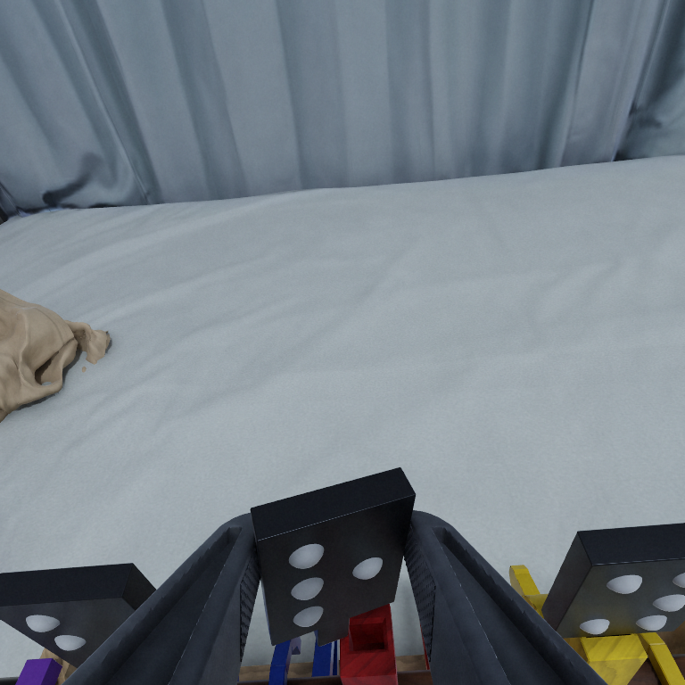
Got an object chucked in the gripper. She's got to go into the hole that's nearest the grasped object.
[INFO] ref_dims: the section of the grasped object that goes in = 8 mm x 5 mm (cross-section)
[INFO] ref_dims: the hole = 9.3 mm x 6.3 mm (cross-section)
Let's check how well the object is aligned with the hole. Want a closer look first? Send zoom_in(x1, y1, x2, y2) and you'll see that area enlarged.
zoom_in(220, 515, 390, 685)
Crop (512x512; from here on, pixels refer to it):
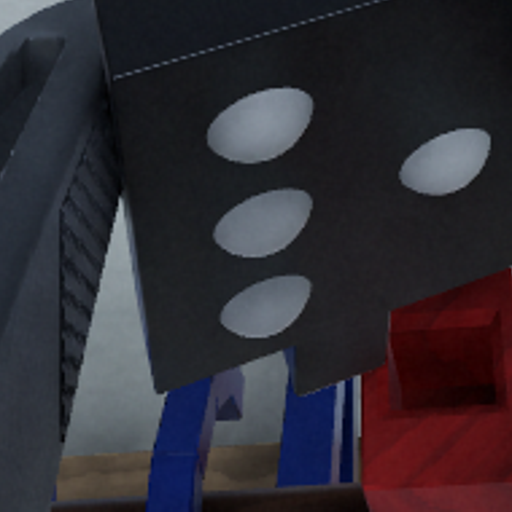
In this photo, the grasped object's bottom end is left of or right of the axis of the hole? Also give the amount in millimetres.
left, 8.9 mm
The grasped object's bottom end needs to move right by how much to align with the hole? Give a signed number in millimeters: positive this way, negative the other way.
8.9
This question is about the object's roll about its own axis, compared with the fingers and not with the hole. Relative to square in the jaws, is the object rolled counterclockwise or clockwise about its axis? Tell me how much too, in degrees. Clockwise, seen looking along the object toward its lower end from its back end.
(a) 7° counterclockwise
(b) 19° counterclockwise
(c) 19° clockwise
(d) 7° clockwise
b
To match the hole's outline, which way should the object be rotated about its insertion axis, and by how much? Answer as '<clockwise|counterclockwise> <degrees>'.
clockwise 18
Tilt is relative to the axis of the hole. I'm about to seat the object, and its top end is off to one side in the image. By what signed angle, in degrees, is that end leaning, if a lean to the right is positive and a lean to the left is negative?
8°
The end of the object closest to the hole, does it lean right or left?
It leans left.
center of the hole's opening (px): (439, 362)
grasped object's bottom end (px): (332, 364)
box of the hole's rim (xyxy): [381, 315, 501, 412]
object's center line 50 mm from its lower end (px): (344, 24)
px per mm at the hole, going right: 11.6
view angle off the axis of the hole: 21°
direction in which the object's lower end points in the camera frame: [-0.03, 0.81, 0.58]
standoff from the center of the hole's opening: 4.2 mm
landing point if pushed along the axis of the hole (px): (338, 384)
